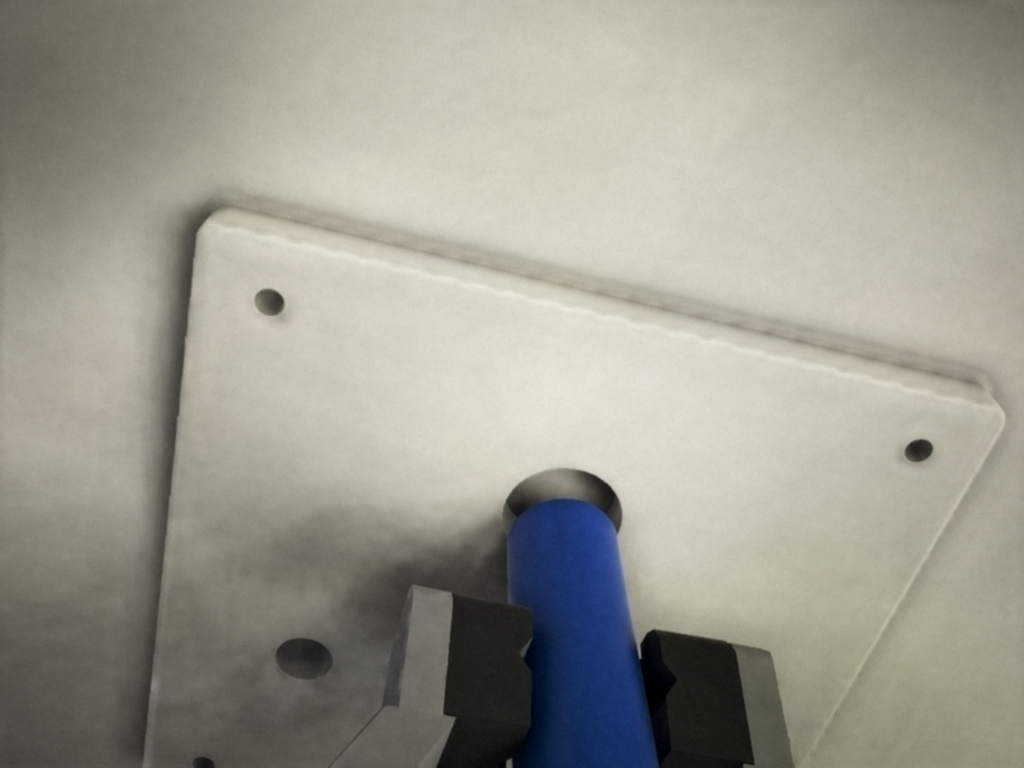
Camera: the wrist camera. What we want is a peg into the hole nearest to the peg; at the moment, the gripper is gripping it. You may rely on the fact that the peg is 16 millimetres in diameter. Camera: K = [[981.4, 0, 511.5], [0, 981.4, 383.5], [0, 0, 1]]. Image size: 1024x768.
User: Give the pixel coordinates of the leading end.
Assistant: (561, 541)
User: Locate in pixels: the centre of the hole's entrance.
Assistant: (562, 518)
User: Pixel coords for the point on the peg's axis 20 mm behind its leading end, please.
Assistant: (571, 639)
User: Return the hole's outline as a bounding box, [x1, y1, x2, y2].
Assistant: [503, 469, 620, 563]
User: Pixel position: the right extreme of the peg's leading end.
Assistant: (616, 537)
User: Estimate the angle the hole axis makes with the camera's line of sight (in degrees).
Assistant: 37.4
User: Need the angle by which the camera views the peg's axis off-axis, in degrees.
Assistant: 38.5
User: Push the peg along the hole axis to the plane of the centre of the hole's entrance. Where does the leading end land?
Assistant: (561, 534)
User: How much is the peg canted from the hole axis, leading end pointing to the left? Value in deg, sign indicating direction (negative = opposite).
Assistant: 1.6
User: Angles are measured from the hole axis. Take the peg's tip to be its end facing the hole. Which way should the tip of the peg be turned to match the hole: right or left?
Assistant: Right
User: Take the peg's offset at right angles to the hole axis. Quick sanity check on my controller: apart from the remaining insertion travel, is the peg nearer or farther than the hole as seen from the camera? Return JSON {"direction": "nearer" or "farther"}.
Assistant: {"direction": "farther"}
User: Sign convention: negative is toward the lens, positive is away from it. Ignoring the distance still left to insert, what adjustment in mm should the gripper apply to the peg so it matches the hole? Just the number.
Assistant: -3
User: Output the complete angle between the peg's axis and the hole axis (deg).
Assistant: 1.6
